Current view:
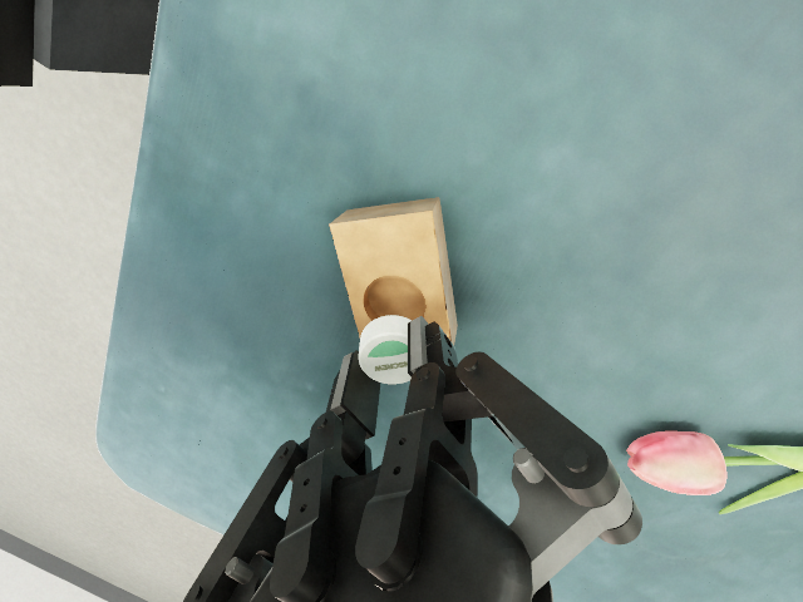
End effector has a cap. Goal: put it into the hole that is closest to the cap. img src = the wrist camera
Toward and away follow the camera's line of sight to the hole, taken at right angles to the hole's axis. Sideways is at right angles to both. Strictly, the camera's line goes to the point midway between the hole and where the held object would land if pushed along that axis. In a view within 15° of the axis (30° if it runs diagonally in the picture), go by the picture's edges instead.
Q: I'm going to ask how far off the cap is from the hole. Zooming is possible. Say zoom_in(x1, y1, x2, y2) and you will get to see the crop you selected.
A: zoom_in(330, 250, 470, 390)
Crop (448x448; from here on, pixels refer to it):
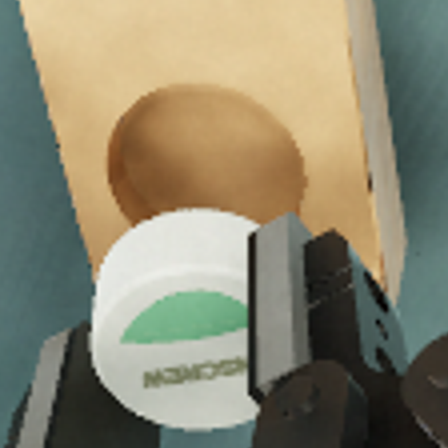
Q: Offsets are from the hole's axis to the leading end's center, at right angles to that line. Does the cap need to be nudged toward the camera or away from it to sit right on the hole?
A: Toward it
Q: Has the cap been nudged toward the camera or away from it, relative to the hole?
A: Away from it
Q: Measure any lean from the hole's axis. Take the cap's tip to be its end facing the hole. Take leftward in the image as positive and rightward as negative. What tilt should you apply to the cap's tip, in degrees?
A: -12.5°
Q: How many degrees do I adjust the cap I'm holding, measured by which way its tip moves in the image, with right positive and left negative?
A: 12.5°
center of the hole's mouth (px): (204, 176)
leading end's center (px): (200, 294)
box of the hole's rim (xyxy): [106, 83, 305, 263]
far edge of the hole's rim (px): (171, 253)
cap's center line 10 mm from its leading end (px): (198, 336)
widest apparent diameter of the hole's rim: 205 px
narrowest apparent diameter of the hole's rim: 174 px
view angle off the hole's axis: 31.4°
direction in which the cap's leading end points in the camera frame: [0.00, -0.53, 0.85]
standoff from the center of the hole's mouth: 19.9 mm
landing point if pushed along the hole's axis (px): (227, 228)
